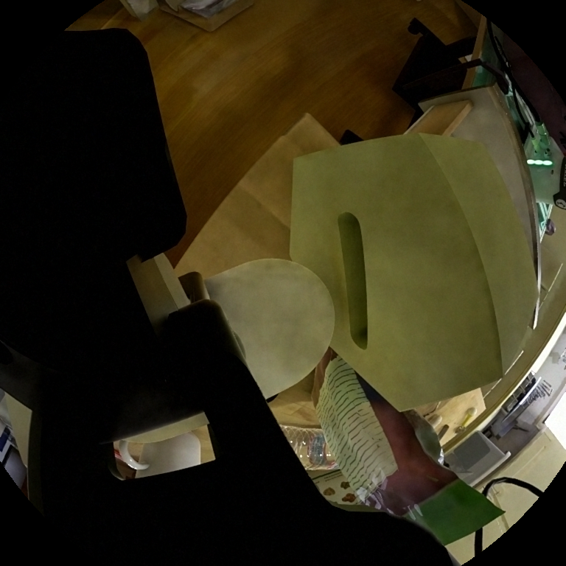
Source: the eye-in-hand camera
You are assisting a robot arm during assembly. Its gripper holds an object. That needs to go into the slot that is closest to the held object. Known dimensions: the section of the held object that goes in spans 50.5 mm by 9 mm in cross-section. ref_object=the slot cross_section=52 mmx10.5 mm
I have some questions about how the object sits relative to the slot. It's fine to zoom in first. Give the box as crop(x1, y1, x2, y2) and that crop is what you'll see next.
crop(220, 140, 450, 370)
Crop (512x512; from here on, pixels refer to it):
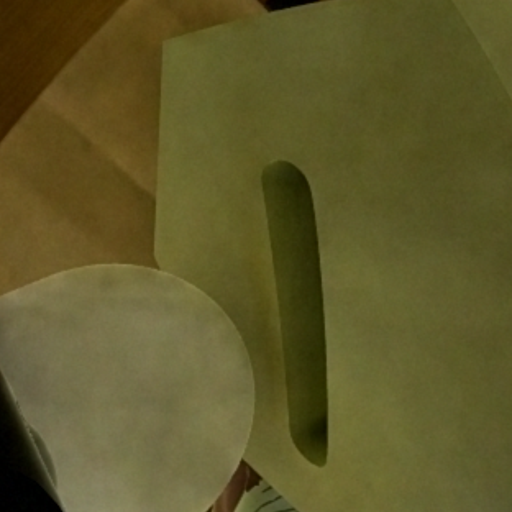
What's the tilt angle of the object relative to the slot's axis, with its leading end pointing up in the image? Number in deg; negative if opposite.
1
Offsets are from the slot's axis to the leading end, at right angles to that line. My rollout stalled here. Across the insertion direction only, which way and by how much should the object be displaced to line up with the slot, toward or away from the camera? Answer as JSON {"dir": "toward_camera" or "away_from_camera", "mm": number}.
{"dir": "toward_camera", "mm": 10.7}
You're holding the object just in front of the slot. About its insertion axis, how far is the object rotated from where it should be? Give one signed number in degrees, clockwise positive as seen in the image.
-4°
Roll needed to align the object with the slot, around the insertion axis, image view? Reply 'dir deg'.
cw 4
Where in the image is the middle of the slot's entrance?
[302, 335]
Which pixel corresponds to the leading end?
[246, 364]
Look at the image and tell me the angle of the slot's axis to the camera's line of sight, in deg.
58
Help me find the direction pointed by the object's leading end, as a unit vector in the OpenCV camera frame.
[0.88, -0.39, 0.29]
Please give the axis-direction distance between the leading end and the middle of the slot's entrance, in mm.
5.2
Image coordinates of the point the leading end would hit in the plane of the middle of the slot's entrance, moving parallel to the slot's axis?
[272, 351]
